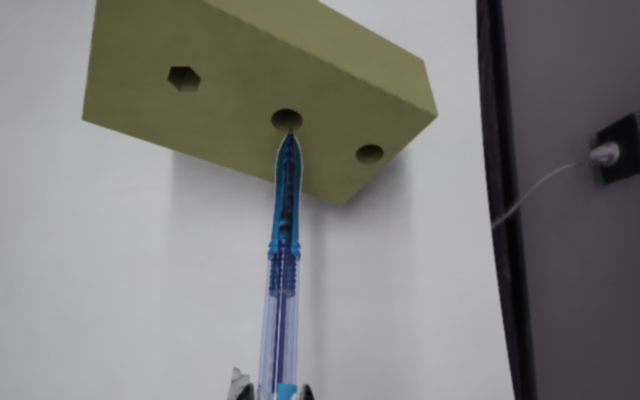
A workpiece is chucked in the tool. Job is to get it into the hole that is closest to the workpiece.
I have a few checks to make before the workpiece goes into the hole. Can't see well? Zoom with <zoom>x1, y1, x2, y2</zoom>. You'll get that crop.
<zoom>220, 70, 340, 190</zoom>
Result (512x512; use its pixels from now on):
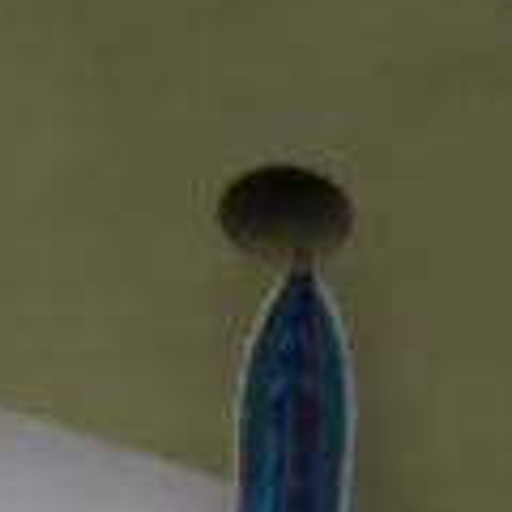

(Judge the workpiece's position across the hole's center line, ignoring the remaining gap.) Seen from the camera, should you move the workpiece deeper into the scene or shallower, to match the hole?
Deeper
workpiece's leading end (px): [303, 244]
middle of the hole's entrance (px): [285, 217]
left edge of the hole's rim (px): [217, 212]
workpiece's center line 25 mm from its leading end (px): [291, 461]
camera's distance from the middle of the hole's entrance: 16.5 cm
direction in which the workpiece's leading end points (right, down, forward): [0.00, -0.82, 0.57]
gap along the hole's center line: 7.3 mm
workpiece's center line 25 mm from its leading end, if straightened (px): [294, 457]
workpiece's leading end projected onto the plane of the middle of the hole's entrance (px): [305, 189]
